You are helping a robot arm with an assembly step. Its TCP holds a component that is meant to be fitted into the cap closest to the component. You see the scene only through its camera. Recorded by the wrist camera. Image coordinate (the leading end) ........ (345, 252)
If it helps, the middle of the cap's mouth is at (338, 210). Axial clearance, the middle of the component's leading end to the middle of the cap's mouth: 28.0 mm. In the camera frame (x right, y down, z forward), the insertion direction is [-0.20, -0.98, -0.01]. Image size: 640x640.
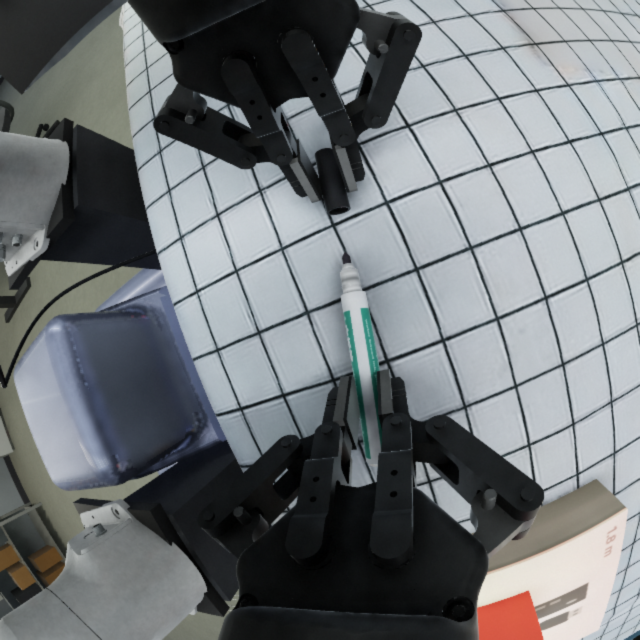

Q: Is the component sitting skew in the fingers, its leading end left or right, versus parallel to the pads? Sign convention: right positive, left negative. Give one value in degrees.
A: 0
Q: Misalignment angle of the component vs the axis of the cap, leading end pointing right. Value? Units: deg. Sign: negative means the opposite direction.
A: 1
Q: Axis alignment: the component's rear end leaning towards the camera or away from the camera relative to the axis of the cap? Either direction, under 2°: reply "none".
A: Towards
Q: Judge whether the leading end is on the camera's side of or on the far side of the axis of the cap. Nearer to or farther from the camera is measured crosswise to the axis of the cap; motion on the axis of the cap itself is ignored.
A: Camera's side
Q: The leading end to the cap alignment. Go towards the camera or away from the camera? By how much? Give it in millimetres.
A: Away, 5.0 mm
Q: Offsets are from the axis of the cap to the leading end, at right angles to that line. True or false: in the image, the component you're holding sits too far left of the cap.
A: True
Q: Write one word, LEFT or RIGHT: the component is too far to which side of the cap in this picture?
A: LEFT
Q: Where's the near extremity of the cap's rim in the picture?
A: (338, 207)
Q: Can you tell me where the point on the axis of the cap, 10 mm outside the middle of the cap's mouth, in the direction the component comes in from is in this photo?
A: (342, 225)
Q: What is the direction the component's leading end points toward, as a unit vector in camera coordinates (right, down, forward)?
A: [-0.16, -0.98, 0.13]
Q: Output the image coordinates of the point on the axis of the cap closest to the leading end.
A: (348, 253)
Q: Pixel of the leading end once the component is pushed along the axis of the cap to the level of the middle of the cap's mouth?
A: (335, 209)
